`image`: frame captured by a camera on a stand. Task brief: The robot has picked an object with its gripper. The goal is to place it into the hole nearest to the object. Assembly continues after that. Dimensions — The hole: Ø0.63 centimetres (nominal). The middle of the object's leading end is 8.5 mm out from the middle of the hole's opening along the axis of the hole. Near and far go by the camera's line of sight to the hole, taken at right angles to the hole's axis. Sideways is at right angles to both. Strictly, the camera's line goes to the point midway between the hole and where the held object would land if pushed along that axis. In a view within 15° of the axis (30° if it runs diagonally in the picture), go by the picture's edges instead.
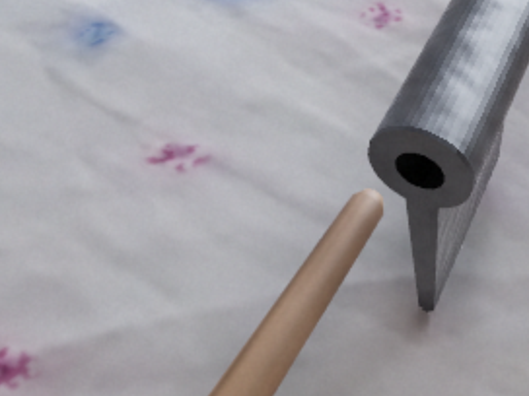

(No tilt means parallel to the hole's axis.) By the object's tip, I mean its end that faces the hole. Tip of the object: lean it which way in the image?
Left
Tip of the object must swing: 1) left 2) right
1
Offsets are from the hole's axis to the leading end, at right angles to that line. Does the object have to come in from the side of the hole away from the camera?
No
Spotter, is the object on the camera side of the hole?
Yes
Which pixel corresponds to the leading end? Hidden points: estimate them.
[373, 196]
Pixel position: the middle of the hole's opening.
[419, 171]
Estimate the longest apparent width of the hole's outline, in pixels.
53
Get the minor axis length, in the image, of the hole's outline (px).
31
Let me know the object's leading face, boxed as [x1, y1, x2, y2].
[357, 183, 390, 208]
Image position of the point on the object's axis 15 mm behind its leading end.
[299, 308]
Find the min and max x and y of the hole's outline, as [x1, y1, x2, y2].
[395, 152, 444, 189]
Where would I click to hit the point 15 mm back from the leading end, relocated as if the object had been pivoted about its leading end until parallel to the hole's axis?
[310, 312]
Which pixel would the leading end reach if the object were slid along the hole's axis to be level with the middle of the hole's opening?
[403, 140]
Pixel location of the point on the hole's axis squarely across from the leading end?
[392, 226]
